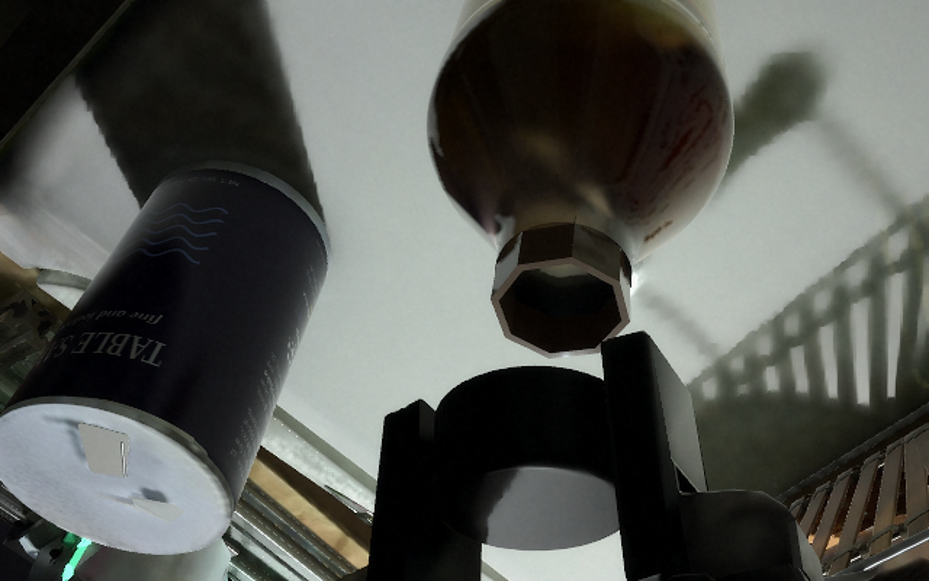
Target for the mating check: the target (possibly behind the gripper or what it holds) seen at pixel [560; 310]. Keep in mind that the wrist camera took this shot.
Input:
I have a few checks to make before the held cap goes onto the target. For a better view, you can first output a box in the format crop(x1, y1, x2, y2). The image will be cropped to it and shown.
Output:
crop(320, 121, 780, 581)
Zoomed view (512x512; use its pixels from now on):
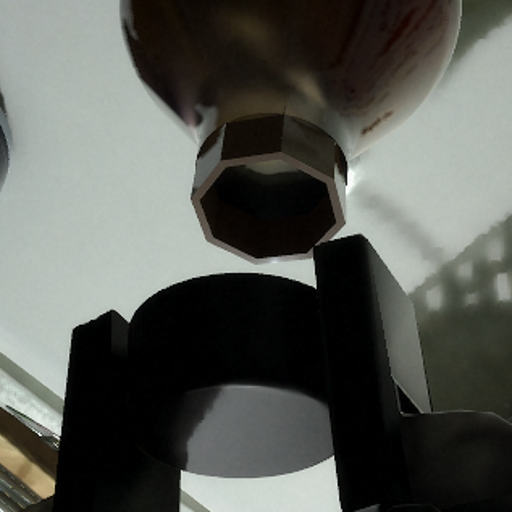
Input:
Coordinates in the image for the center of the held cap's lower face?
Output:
(238, 333)
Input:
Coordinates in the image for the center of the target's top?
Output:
(267, 211)
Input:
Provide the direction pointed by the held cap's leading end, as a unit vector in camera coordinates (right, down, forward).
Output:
[0.03, -0.77, 0.63]
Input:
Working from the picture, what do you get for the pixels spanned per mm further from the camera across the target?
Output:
4.5
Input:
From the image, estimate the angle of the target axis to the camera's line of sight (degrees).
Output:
43
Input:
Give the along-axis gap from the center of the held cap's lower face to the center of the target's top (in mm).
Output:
28
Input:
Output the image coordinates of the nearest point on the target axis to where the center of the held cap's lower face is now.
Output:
(255, 346)
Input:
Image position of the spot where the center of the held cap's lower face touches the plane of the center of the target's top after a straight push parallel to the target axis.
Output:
(253, 199)
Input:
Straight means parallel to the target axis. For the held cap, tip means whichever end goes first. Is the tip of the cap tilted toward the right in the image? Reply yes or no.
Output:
no
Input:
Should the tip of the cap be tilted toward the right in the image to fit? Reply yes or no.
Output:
yes
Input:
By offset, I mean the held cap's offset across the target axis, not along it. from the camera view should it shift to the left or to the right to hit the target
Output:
to the right
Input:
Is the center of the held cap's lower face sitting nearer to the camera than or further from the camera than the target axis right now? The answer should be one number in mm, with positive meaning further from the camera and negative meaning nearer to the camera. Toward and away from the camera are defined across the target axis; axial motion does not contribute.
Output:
-2
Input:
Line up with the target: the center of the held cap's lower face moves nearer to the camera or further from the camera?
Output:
further
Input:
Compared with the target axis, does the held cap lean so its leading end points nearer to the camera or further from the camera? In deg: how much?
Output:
9° nearer
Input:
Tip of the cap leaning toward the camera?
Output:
Yes
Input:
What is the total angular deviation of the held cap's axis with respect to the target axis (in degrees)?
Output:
11
